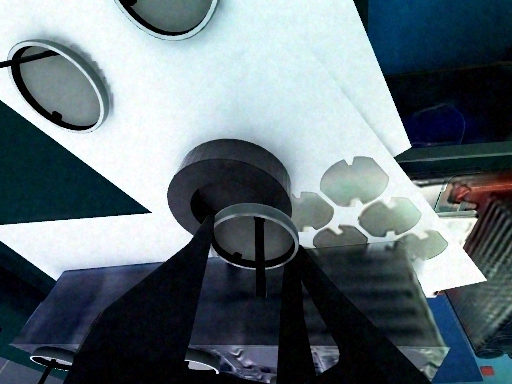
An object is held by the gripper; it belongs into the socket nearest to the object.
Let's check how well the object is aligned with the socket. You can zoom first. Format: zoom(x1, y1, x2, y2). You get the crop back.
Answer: zoom(110, 110, 380, 380)
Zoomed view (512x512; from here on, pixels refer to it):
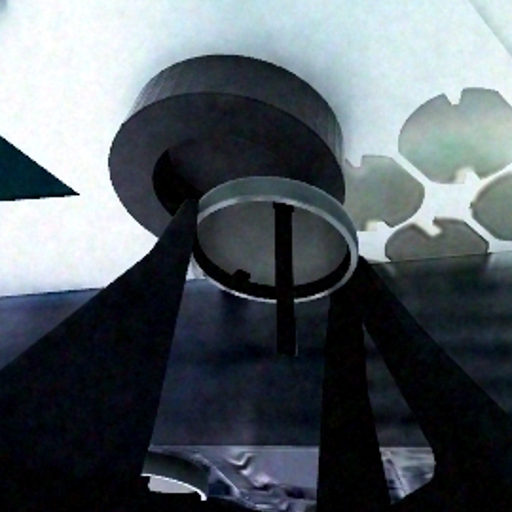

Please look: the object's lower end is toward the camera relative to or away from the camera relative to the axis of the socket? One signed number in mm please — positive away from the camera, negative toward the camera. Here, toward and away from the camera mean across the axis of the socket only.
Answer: -11.7

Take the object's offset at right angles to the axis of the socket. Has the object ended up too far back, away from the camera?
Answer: No

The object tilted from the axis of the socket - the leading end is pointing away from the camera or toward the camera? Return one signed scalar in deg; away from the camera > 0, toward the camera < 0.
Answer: 0
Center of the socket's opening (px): (225, 192)
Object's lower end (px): (273, 230)
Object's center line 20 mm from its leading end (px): (265, 291)
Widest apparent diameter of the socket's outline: 149 px
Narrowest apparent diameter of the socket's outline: 102 px
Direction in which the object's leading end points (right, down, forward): [0.10, -0.66, 0.74]
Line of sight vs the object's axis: 51°
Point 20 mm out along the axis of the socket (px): (214, 239)
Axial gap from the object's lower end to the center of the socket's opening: 22.0 mm
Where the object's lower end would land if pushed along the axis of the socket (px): (280, 177)
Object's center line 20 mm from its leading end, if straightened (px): (265, 290)
